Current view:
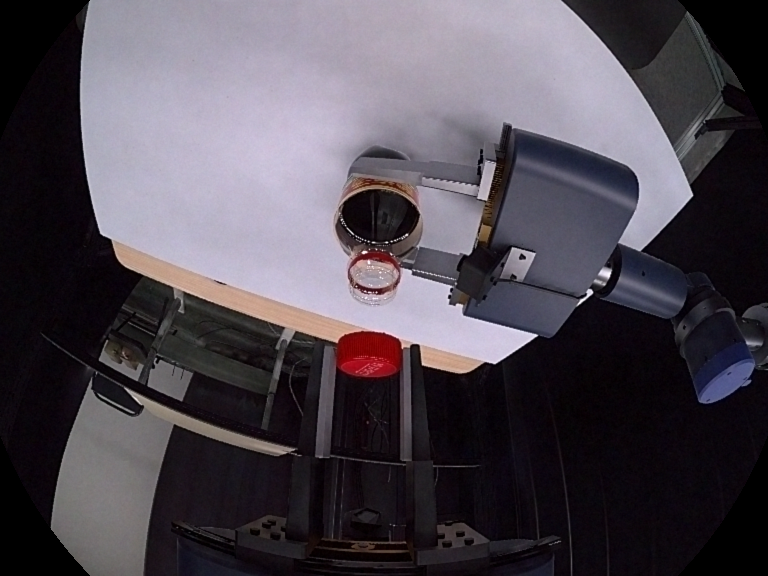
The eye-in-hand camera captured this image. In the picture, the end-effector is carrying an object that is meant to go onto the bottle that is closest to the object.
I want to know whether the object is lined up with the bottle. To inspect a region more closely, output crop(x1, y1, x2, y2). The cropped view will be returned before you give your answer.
crop(290, 250, 430, 390)
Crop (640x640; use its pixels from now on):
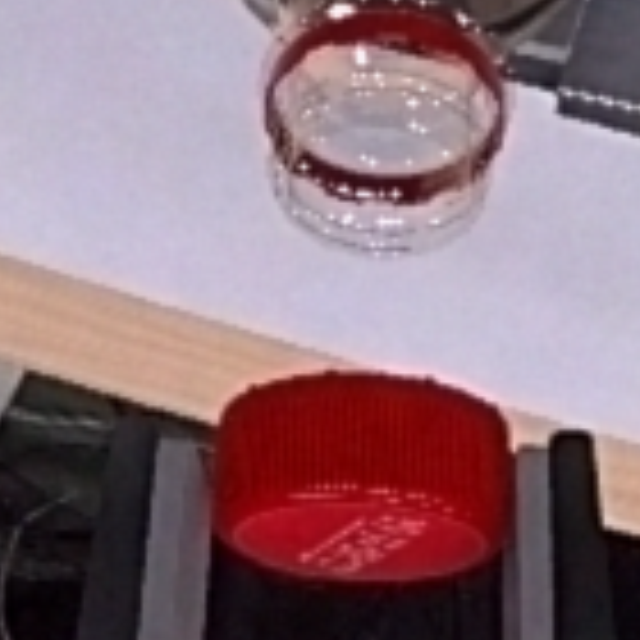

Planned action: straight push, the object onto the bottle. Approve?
Not yet. Tilt the object's rear end 8.4° to the near side, pivoting on its leading end. Shift the object 0.05 cm to the far side. Then slide it straight on.

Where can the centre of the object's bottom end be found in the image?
[365, 428]

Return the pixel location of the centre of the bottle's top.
[379, 194]

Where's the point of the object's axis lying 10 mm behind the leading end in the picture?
[361, 520]

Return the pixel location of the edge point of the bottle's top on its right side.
[486, 201]

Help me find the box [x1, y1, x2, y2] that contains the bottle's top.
[272, 119, 485, 260]

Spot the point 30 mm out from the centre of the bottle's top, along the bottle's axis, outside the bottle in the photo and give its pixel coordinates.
[364, 411]

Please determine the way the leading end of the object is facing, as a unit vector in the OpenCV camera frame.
[0.02, -0.83, 0.56]

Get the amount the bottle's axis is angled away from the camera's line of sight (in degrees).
48.7°

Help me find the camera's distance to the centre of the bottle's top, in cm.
15.3 cm

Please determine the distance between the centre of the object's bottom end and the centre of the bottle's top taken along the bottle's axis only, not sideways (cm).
3.23 cm

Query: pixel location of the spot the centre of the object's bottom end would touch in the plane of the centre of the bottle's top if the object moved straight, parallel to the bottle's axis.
[381, 191]

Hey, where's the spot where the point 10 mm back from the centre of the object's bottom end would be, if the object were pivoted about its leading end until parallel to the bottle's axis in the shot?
[359, 515]
